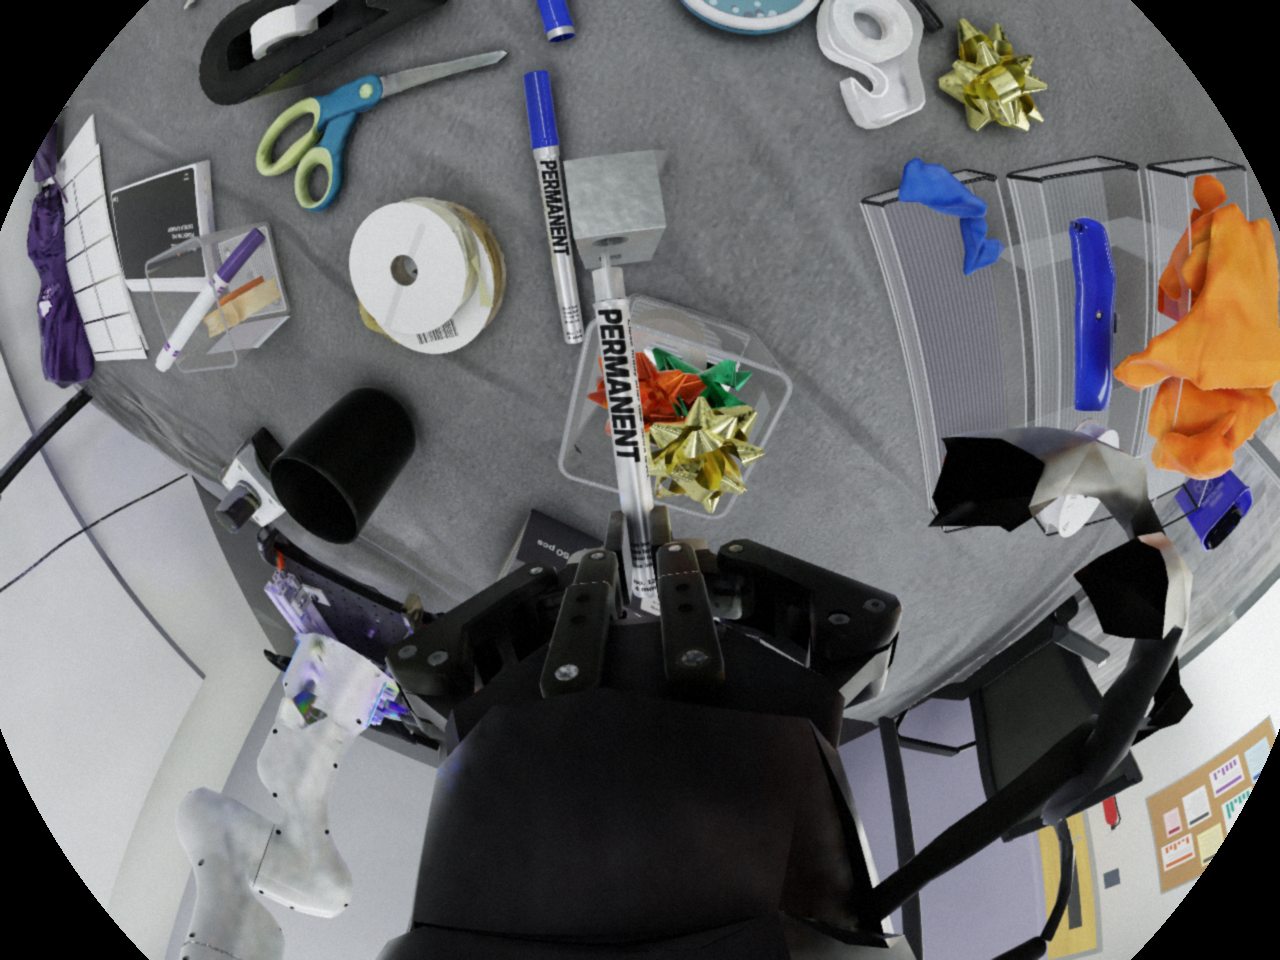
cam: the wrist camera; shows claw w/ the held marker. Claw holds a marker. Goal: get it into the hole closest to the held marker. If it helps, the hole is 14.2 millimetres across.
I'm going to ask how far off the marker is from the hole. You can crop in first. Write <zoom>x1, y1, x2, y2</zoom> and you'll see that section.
<zoom>510, 210, 660, 360</zoom>
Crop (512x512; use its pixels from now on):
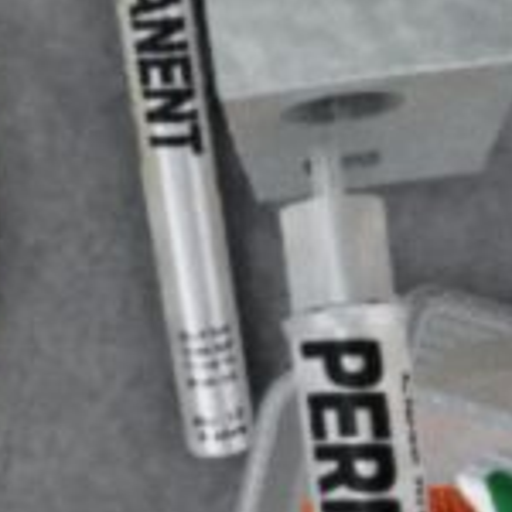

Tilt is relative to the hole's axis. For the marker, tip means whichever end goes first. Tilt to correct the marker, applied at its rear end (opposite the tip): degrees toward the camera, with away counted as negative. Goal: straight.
-3°

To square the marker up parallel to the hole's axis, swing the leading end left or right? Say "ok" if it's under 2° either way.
ok
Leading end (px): x=322, y=136
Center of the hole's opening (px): x=342, y=108
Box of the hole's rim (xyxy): [278, 91, 405, 124]
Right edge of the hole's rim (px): x=406, y=99
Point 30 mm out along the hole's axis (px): x=379, y=367
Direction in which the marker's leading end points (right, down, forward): [-0.12, -0.97, -0.23]
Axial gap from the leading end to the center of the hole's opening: 3 mm
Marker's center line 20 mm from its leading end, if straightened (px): x=347, y=308
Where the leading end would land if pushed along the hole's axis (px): x=318, y=111
